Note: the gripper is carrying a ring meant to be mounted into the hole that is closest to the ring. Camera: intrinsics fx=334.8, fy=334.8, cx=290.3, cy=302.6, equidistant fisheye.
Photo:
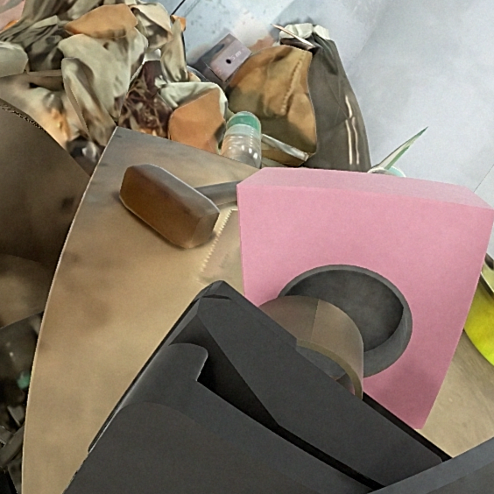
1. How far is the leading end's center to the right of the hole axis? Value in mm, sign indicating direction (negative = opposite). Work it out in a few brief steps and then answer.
Leading end at (301, 347), hole at (341, 329)
Gap along the axis ≈ 2.7 mm
Pushed straight in, it lands at (302, 343)
Its miss has a component of 35.6 px to the left
Scale that way ≈ 2.23 px/mm
Offset = 35.6 / 2.23 = 16.0 mm
=> -16.0

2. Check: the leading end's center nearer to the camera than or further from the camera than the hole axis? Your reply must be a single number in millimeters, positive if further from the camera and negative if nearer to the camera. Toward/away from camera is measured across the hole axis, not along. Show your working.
Leading end at (301, 347), hole at (341, 329)
Gap along the axis ≈ 2.7 mm
Pushed straight in, it lands at (302, 343)
Its miss has a component of 21.2 px further from the camera
Scale that way ≈ 1.75 px/mm
Offset = 21.2 / 1.75 = 12.1 mm
=> 12.1

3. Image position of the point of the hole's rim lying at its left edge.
(276, 317)

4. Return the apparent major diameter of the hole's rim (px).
131 px

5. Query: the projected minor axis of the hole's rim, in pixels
106 px

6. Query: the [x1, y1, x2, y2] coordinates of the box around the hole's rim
[276, 269, 406, 376]

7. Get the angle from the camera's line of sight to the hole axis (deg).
36 degrees

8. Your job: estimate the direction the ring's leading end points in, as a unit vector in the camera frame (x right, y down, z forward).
[0.17, -0.53, 0.83]
